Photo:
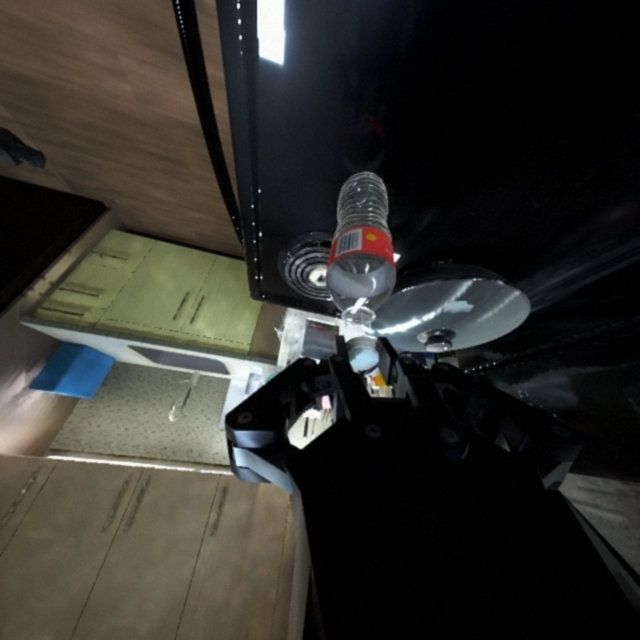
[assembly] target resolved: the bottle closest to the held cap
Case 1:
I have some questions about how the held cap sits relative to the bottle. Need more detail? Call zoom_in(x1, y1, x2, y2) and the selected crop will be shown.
zoom_in(320, 280, 420, 380)
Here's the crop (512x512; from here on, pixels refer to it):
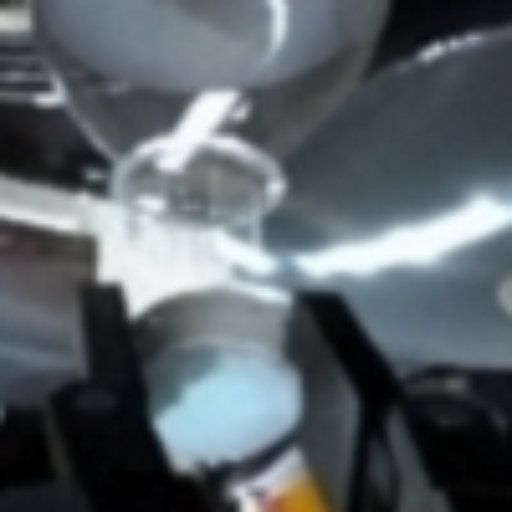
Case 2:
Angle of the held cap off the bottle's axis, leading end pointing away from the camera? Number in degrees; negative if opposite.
21
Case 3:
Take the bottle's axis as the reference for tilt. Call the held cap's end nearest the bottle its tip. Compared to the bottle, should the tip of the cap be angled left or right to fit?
Right.
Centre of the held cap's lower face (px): (204, 352)
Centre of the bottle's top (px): (193, 239)
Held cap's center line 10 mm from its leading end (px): (213, 401)
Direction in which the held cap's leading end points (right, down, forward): [0.02, -0.63, 0.78]
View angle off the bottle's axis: 62°
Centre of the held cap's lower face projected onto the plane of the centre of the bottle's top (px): (205, 246)
